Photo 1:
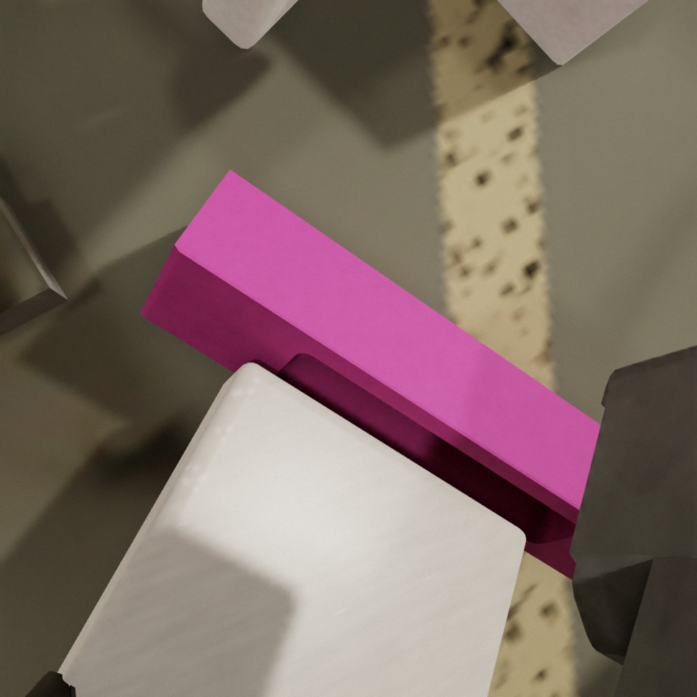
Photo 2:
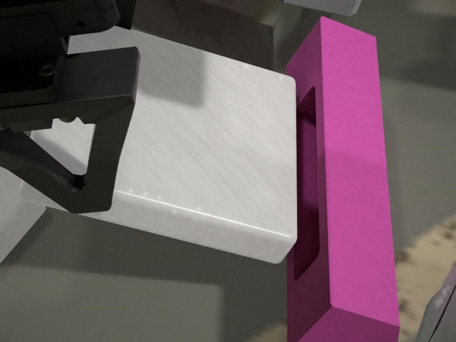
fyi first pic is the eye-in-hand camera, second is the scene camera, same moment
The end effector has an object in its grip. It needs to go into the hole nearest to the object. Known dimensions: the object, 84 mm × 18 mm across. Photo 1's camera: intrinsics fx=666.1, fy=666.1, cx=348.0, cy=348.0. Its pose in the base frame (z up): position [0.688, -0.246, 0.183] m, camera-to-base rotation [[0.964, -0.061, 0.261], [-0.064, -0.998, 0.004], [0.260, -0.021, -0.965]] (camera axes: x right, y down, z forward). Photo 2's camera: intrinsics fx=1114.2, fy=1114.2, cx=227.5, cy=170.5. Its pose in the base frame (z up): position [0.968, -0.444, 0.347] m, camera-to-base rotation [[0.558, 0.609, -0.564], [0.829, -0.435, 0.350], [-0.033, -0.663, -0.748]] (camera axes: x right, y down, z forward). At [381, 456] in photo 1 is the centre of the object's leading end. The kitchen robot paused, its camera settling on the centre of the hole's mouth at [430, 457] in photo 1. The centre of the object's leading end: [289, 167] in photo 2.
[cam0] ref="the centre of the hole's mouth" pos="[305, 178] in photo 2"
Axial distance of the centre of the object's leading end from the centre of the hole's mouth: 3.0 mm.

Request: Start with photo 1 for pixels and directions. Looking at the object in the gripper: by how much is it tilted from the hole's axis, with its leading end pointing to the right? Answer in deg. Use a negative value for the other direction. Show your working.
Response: Leading end at [381, 456]
50 mm back along its center line: [299, 661]
If it were straight, that would be at [307, 661]
The difference has a component of 7.4 px to the left
At about 4.86 px/mm, that's 7.4 / 4.86 = 1.5 mm
Its back end leans asin(1.5 / 50) = 2° that way, so its leading end points to the right
Answer: 2

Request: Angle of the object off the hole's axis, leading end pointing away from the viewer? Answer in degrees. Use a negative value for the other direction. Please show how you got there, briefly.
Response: Leading end at [381, 456]
50 mm back along its center line: [299, 661]
If it were straight, that would be at [307, 661]
The difference has a component of 3.8 px away from the viewer
At about 1.03 px/mm, that's 3.8 / 1.03 = 3.7 mm
Its back end leans asin(3.7 / 50) = 4° that way, so its leading end points toward the viewer
Answer: -4

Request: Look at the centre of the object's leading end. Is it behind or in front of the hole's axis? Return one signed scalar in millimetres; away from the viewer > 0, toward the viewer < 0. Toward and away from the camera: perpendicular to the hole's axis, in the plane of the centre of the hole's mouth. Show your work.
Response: Photo 1: leading end at [381, 456], hole at [430, 457]
Photo 2: leading end at [289, 167], hole at [305, 178]
Let g be the gap along the axis, d the offset away from photo 1's camera, and s the offset to the right in photo 1
s ≈ -11.4 mm
In photo 1 it looks 3.5 mm out along the axis: 0.87 g + 0.49 d + 0.02 s = 3.5
In photo 2 it looks -2.0 mm across the axis (down is positive): 0.94 d + 0.35 s = -2.0
Solving: g = 3.1 mm, d = 2.1 mm
Answer: 2.1
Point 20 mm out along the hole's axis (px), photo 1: [407, 531]
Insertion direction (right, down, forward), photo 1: [0.33, -0.74, 0.58]
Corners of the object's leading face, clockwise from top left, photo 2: [297, 77], [299, 241], [280, 266], [281, 104]
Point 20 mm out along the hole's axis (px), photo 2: [257, 161]
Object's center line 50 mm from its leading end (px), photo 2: [167, 133]
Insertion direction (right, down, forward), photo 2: [0.90, 0.30, 0.30]
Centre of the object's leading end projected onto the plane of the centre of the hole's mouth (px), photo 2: [296, 169]
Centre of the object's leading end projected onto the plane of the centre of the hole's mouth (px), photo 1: [385, 446]
